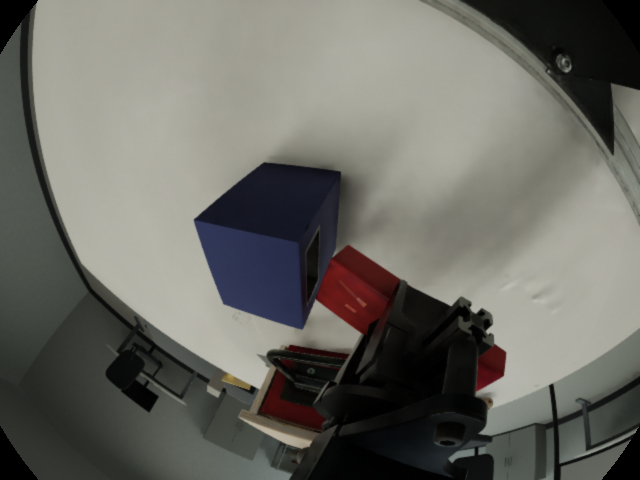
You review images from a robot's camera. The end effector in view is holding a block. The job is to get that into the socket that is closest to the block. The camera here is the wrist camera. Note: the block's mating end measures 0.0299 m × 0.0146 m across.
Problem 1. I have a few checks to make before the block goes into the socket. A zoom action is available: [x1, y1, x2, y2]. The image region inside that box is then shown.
[300, 210, 430, 340]
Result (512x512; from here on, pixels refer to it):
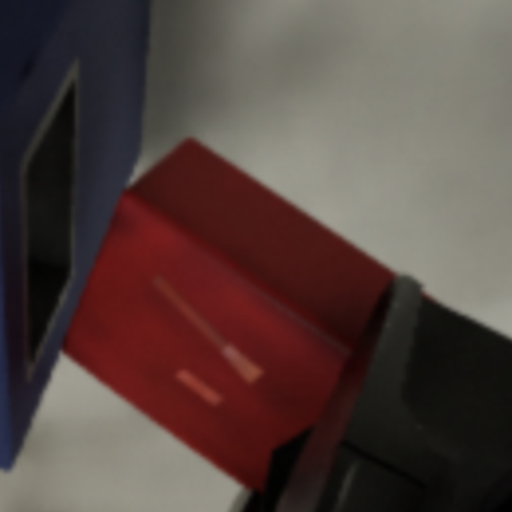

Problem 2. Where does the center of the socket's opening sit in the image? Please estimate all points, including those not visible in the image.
x=51, y=229

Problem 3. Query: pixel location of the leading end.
x=118, y=244

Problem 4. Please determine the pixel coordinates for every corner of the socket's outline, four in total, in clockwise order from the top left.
x=75, y=74, x=71, y=272, x=29, y=370, x=24, y=171

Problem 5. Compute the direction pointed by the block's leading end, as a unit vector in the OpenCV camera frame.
[-0.78, -0.55, 0.31]

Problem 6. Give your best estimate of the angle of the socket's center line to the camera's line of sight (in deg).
77°

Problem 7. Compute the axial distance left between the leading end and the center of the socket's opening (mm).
8 mm

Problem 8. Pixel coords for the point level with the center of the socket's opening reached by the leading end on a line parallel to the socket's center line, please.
x=56, y=230

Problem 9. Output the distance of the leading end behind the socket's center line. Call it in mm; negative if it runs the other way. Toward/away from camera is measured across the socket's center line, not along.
3

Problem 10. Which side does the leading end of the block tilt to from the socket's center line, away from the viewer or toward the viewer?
Away

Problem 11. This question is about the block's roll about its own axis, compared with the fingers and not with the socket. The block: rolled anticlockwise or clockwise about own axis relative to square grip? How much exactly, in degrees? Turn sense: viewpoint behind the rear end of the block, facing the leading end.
Anticlockwise, 2°

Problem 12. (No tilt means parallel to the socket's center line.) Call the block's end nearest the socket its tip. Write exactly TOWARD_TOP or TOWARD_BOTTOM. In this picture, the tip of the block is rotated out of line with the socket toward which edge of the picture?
TOWARD_TOP

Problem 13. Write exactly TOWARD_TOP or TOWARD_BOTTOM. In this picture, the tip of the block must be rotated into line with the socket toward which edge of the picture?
TOWARD_BOTTOM

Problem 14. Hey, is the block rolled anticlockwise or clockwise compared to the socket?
Clockwise
